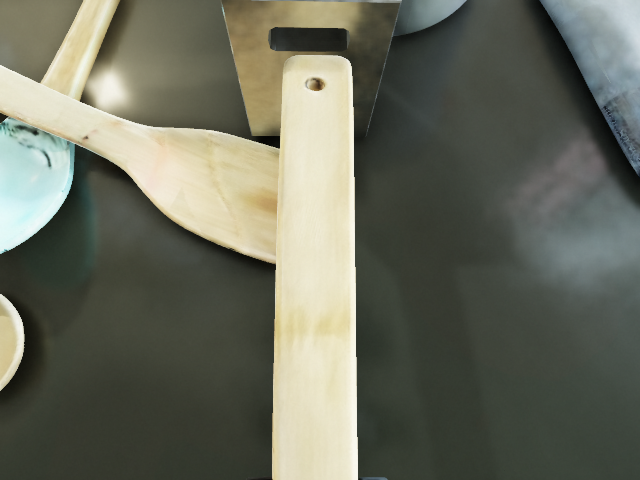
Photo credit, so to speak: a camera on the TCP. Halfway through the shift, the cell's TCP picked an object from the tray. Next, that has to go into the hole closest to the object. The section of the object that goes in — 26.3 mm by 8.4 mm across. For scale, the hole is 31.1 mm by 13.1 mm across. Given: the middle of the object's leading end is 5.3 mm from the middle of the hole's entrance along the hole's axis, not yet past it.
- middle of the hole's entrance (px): [308, 40]
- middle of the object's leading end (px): [317, 60]
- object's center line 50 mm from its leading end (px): [317, 166]
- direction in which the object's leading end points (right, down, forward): [0.00, -0.89, 0.45]
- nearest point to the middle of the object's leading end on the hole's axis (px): [309, 51]
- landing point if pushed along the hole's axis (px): [317, 49]

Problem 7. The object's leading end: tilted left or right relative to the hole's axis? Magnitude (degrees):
right, 1°

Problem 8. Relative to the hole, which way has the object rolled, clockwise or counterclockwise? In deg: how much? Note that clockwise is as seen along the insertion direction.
counterclockwise, 1°

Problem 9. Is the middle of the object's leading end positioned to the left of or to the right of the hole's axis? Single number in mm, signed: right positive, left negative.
3

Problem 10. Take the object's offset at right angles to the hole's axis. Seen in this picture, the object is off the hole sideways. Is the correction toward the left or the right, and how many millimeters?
Toward the left, 3 mm

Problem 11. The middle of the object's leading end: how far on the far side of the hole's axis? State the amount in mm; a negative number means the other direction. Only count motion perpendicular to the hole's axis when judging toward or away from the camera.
5

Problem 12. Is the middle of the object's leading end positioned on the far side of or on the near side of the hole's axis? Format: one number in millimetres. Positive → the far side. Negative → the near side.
5

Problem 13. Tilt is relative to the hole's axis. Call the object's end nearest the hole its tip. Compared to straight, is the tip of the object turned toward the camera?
No
